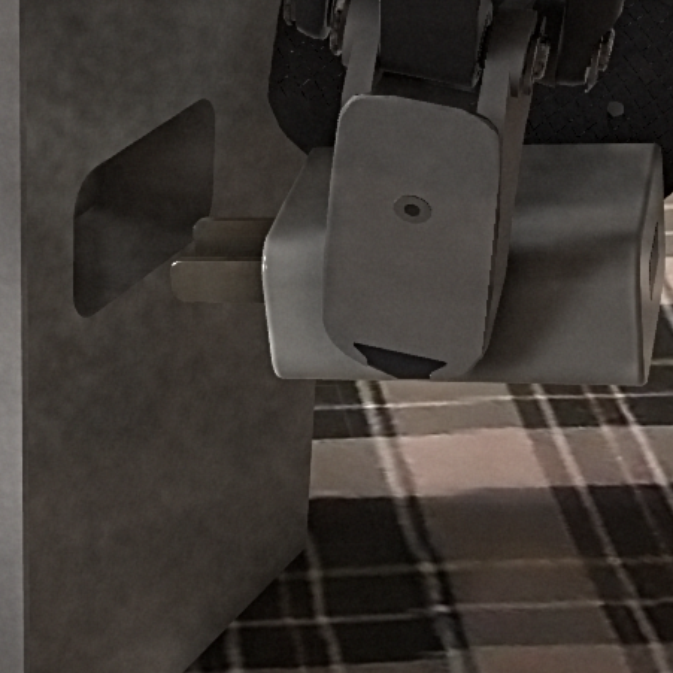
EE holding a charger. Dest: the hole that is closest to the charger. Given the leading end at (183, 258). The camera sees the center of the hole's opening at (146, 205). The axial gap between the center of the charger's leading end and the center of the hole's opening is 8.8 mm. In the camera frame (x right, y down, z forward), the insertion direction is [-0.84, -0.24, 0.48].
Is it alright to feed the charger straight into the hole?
No. Tilt the charger's tail end 15 deg down in the image and 9 deg towards the camera, pivoting on its leading end. Twist it 2 deg clockwise, as seen from its tail end. Shift the charger 5.8 mm up in the image and 2.0 mm away from the camera. Then slide it straight in.
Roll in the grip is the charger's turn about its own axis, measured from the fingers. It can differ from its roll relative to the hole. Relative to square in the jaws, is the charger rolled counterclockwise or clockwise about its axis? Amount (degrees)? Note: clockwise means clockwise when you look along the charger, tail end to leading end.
Counterclockwise, 1 deg
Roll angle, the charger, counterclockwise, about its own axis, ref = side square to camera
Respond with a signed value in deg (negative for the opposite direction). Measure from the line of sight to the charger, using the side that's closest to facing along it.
+26
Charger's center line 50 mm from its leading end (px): (547, 260)
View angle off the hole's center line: 63 deg
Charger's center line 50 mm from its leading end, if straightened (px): (519, 354)
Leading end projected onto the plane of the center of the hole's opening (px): (129, 243)
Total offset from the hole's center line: 6.1 mm
